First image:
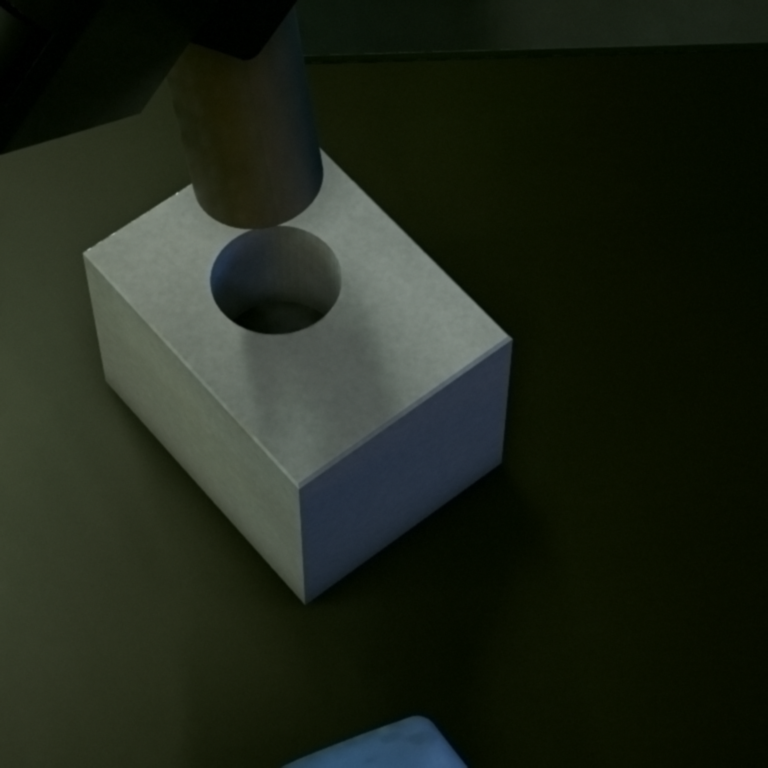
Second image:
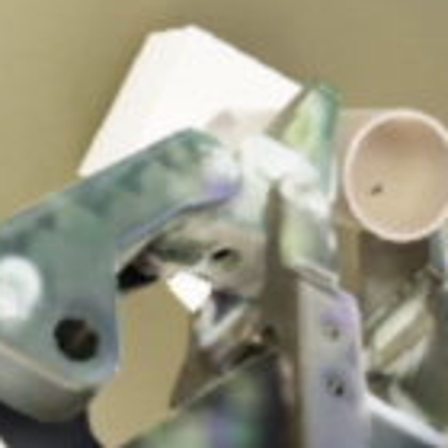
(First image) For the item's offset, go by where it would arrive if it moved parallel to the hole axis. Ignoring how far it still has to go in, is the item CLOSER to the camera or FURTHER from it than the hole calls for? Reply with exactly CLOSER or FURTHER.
FURTHER
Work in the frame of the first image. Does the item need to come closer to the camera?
Yes.
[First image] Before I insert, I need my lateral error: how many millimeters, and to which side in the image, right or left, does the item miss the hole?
2 mm, left
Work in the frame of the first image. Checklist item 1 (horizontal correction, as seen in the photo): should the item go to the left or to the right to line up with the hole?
Right
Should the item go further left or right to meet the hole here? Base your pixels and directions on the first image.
right
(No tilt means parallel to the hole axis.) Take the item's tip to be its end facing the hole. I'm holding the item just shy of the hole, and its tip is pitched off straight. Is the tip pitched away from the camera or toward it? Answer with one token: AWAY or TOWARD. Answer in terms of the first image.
TOWARD
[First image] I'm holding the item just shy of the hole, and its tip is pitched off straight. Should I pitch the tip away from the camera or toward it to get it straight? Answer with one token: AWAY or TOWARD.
AWAY
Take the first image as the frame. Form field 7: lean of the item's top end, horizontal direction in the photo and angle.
Left, 5°
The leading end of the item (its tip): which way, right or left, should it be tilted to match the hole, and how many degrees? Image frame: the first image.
Left, 5°
